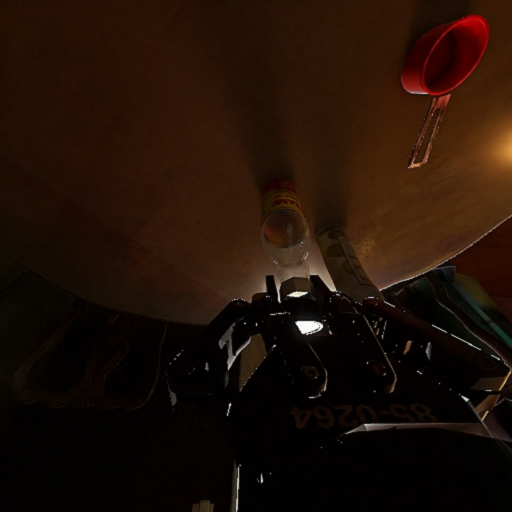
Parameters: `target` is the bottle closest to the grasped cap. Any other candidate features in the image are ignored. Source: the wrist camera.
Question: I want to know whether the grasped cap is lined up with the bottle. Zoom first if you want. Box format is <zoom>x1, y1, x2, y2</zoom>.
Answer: <zoom>230, 260, 330, 360</zoom>
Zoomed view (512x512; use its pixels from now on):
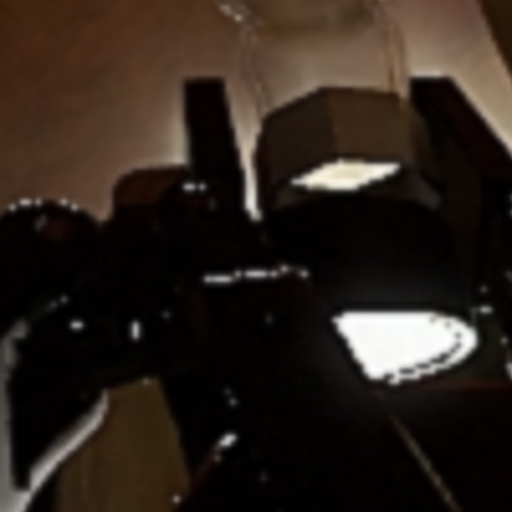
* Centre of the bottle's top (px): [353, 211]
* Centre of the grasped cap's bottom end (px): [334, 242]
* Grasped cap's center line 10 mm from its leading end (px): [345, 305]
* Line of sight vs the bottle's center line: 57°
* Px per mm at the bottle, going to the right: 6.4
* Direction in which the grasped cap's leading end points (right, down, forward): [-0.03, -0.78, 0.63]
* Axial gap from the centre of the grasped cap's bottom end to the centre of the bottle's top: 4.8 mm
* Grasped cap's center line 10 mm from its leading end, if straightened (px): [344, 301]
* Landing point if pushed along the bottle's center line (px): [330, 215]
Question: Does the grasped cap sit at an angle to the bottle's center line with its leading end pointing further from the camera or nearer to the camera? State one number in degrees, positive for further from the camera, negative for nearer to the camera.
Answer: -9
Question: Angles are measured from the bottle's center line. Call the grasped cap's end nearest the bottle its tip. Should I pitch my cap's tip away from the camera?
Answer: Yes.
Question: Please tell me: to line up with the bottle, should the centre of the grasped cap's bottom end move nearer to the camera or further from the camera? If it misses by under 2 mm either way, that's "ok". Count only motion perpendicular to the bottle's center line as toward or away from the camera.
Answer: ok
